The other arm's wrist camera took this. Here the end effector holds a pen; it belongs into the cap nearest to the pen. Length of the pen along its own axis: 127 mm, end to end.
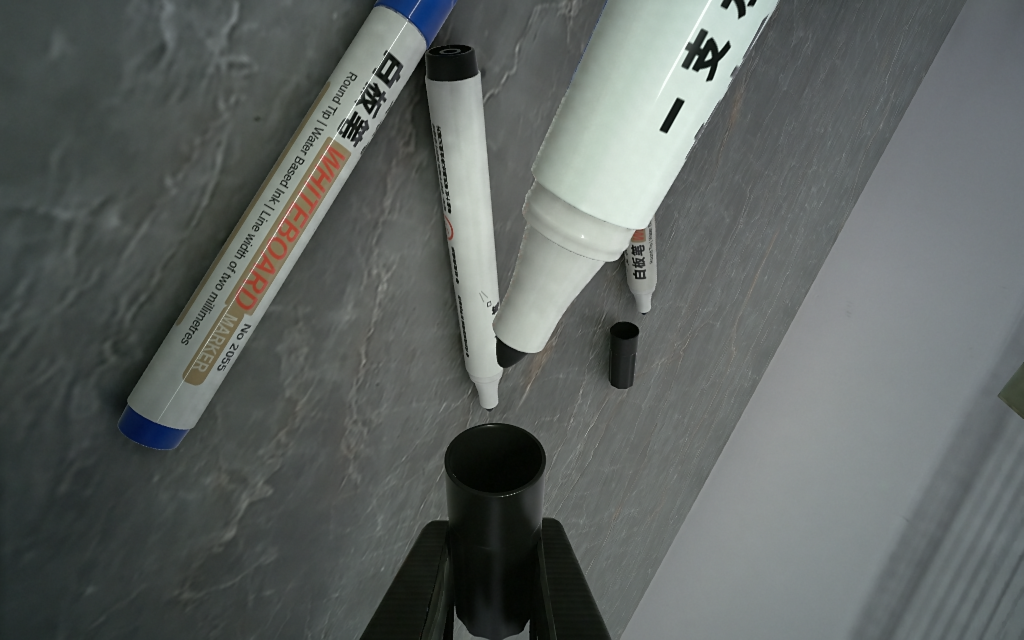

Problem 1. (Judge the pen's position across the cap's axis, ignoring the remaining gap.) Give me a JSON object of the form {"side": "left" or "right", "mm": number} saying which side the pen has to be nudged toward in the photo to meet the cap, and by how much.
{"side": "left", "mm": 0.8}

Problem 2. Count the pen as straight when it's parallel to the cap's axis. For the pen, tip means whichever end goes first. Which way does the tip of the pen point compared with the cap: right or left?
Left

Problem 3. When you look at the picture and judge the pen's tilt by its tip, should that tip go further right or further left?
The tip should go further right.
